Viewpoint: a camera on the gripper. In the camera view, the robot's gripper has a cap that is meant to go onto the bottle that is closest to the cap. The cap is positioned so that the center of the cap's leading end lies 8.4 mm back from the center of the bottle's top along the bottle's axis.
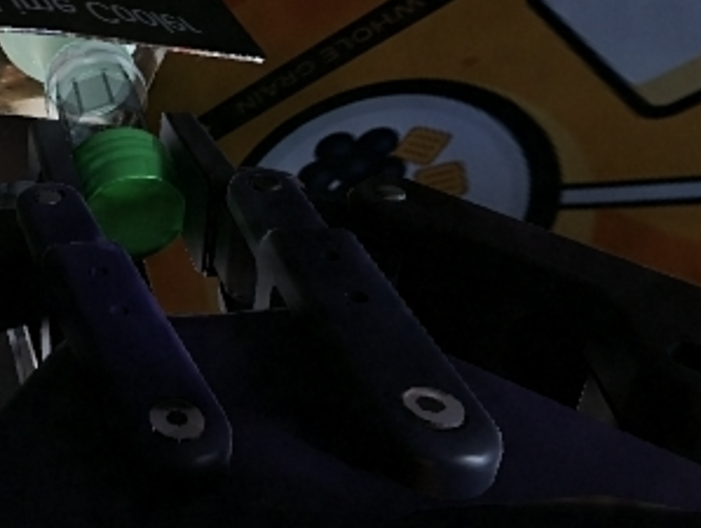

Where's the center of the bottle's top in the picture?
(107, 137)
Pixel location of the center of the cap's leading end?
(115, 171)
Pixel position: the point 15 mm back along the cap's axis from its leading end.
(129, 214)
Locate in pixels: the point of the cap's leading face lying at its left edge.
(61, 186)
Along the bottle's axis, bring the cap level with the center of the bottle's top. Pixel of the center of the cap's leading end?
(108, 149)
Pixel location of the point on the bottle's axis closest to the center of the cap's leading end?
(113, 158)
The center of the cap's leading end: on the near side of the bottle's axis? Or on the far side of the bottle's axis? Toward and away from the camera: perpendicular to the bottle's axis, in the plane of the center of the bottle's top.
far side
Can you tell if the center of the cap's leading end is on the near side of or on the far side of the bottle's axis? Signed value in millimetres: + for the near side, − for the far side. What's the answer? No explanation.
-3.6
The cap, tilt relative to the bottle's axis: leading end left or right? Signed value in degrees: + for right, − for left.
-1
